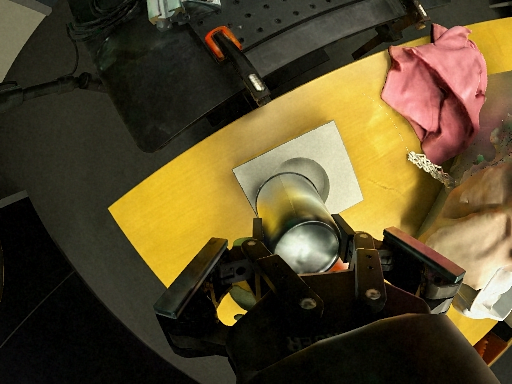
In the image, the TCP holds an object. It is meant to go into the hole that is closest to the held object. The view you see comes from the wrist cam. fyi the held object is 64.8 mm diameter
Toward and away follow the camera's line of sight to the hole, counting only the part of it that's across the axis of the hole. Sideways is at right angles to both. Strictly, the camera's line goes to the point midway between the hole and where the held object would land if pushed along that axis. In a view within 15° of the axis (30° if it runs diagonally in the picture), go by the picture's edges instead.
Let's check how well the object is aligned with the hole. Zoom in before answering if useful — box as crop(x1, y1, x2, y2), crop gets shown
crop(220, 110, 360, 250)
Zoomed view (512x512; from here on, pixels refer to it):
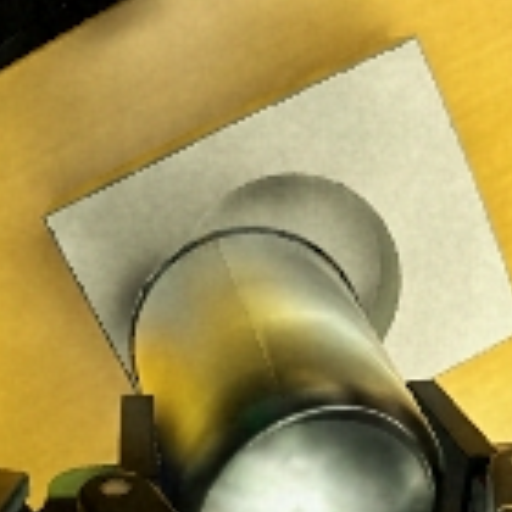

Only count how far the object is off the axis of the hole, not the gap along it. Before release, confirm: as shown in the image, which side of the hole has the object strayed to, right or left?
Left

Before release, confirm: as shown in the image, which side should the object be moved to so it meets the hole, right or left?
Right

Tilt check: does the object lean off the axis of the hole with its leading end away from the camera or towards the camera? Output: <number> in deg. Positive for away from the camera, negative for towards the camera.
-1

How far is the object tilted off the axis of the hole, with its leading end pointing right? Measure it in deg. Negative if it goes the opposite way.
1

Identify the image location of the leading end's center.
[247, 341]

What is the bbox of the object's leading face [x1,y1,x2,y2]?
[129, 226, 361, 446]

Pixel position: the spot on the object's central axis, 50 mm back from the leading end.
[278, 420]

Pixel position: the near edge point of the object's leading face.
[186, 243]

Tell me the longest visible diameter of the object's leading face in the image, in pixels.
235 px

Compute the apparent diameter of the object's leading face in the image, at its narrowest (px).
218 px

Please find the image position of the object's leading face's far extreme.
[301, 430]

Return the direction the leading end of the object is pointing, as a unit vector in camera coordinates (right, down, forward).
[0.00, -0.29, 0.96]

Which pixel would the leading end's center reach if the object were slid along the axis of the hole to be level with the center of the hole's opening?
[236, 317]

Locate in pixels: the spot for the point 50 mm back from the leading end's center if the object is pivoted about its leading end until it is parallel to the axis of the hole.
[279, 414]
